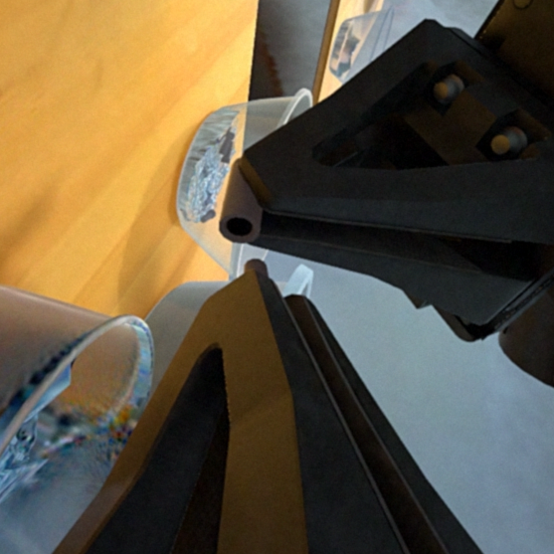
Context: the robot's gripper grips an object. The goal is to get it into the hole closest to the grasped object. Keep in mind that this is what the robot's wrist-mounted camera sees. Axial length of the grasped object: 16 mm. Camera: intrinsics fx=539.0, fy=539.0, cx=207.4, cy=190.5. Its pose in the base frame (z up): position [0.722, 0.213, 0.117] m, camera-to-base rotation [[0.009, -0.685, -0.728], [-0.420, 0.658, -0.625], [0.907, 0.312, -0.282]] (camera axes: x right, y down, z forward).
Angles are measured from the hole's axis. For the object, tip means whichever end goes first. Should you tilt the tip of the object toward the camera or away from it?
toward
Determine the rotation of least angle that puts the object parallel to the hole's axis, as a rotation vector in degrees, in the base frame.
[-8, -2, 11]
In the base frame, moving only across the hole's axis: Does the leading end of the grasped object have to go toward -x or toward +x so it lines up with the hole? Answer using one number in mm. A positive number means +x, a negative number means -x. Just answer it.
3.0
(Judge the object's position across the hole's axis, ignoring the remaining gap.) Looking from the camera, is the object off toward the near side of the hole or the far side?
Far side
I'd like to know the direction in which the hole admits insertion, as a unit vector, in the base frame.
[-0.13, -0.96, -0.25]
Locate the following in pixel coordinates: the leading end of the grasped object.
(255, 267)
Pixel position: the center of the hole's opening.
(238, 228)
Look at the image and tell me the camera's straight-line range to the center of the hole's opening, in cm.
11.0 cm
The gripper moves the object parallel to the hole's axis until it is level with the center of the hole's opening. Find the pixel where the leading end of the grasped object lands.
(258, 242)
